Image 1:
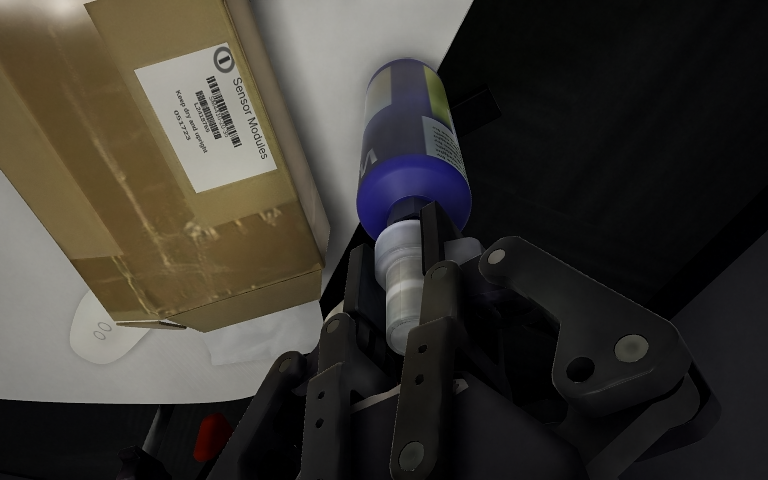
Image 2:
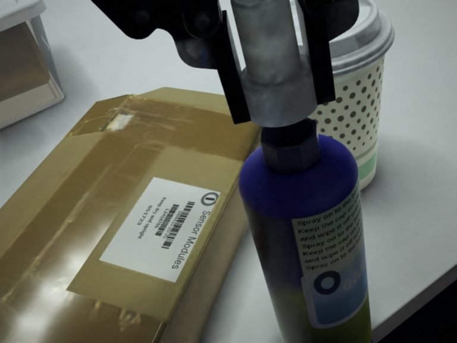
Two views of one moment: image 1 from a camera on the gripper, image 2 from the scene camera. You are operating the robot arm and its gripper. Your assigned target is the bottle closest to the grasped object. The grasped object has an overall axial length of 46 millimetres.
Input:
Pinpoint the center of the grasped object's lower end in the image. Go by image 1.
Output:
(412, 249)

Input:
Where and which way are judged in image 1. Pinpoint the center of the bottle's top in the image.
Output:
(415, 236)

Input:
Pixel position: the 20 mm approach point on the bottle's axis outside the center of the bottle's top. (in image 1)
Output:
(417, 268)

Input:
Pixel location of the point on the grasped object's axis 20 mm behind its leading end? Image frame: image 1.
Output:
(413, 284)

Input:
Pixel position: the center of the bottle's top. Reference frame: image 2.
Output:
(288, 131)

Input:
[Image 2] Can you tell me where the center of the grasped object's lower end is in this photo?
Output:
(282, 104)

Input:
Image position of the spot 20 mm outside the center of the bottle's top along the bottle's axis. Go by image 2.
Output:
(279, 88)

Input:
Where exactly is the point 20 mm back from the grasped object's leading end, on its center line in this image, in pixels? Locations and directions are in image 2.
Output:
(272, 59)

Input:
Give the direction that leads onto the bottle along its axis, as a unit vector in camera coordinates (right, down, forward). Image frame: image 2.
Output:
[0.23, 0.74, 0.63]

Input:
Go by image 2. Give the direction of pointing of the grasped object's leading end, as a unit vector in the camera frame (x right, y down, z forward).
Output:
[0.24, 0.73, 0.64]

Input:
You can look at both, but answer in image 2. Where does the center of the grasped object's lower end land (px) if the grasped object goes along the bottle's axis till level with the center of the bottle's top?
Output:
(286, 127)

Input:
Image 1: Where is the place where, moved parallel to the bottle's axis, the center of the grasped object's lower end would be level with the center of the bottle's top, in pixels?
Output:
(411, 232)

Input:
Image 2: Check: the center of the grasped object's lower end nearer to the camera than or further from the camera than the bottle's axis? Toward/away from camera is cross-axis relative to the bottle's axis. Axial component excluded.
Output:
further

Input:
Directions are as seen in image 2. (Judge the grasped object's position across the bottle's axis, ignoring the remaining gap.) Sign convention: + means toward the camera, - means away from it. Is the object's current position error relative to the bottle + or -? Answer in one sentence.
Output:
The error is -.

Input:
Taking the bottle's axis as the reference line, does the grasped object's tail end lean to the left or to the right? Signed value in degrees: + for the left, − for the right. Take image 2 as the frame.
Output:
1

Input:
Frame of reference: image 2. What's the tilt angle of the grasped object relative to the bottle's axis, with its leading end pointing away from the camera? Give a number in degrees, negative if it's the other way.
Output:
1
